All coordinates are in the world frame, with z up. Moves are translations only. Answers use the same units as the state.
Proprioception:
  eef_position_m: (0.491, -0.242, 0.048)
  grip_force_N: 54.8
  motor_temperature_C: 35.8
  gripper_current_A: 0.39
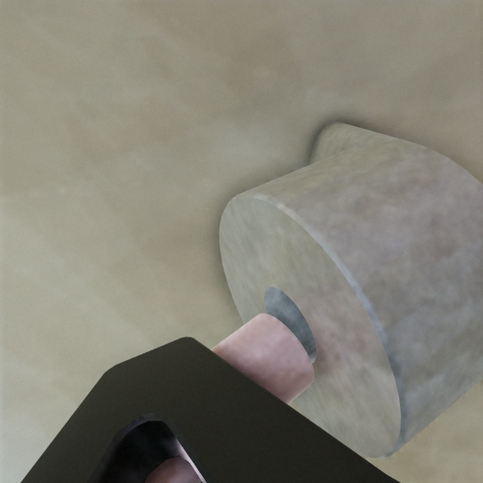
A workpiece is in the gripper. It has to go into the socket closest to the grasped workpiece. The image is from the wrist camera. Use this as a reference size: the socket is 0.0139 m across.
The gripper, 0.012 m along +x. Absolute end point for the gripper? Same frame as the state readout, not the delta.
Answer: (0.503, -0.242, 0.048)

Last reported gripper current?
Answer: 0.39 A
